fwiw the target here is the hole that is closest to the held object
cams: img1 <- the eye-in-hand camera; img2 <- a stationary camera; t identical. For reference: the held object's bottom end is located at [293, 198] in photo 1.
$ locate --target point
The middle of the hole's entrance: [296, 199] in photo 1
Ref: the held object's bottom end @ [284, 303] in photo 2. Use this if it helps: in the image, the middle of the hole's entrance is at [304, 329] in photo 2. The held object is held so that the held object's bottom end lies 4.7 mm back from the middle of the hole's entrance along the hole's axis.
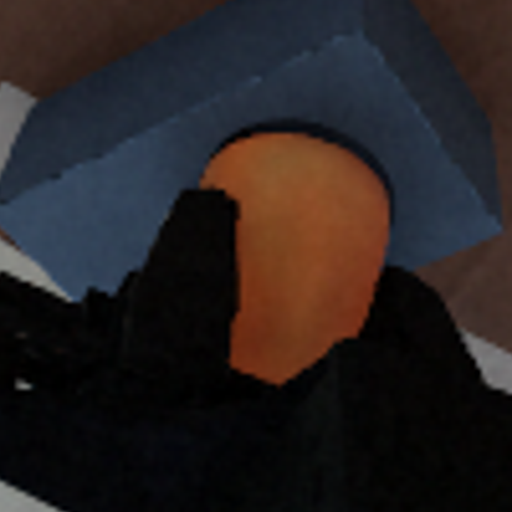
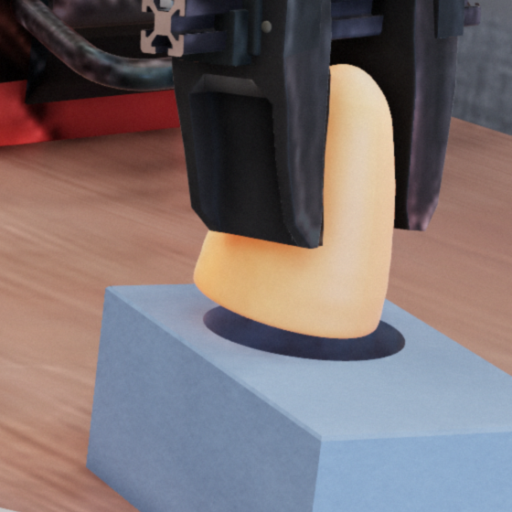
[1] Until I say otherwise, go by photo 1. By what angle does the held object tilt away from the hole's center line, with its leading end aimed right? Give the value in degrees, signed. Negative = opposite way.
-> 1

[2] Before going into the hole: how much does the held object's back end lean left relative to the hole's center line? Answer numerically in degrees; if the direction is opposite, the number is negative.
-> 1

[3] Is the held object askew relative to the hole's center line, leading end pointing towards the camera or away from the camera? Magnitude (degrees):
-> Towards, 8°

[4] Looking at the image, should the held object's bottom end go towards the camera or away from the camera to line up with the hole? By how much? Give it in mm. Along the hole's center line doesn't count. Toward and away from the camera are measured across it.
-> Away, 4 mm

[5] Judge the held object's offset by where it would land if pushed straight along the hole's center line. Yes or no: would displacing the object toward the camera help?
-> No
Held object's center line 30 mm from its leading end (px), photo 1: [277, 328]
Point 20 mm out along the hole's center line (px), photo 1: [289, 271]
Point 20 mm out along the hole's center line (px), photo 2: [317, 228]
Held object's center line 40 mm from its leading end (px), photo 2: [339, 104]
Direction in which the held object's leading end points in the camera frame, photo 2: [-0.27, 0.91, 0.31]
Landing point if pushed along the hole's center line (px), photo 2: [282, 326]
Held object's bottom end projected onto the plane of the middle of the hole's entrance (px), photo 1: [295, 182]
